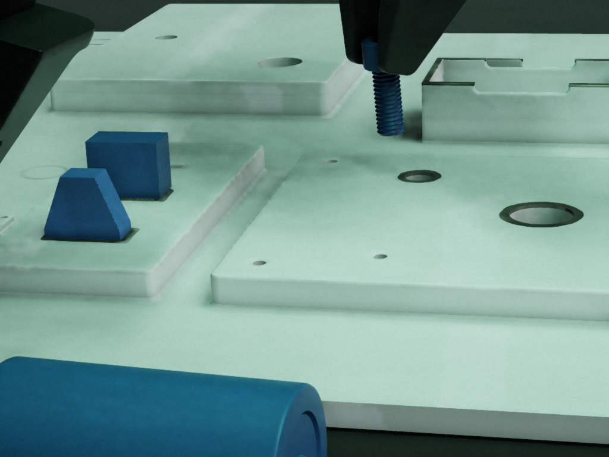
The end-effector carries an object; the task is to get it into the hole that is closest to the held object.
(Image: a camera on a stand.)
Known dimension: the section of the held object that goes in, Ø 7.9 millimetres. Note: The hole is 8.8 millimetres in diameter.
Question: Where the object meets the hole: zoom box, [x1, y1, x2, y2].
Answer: [310, 70, 460, 220]
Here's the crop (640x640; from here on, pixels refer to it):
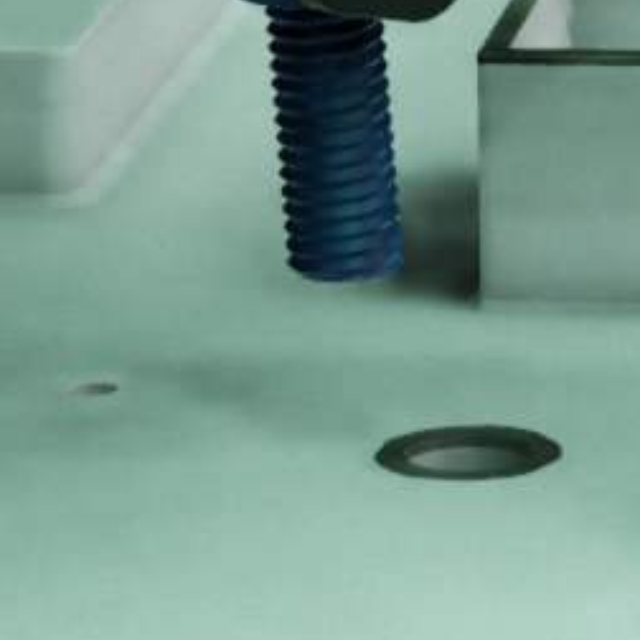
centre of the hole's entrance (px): [468, 452]
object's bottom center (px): [345, 264]
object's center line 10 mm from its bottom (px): [333, 124]
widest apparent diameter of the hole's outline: 130 px
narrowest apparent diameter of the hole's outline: 38 px
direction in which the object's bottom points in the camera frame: [0.10, 0.92, 0.37]
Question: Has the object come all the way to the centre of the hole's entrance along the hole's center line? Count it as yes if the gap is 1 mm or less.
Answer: no
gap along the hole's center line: 12.7 mm
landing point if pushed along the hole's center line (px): [349, 443]
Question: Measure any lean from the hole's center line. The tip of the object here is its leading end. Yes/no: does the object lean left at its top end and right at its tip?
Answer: yes
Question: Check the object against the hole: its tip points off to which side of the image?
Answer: Right
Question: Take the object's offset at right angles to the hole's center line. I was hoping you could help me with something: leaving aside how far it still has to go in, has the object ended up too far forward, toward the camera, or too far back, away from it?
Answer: back
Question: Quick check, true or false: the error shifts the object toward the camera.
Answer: False
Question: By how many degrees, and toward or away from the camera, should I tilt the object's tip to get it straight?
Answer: 4 degrees, toward the camera.
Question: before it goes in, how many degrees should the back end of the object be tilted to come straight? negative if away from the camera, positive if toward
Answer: -4°
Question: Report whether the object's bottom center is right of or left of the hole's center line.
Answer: left
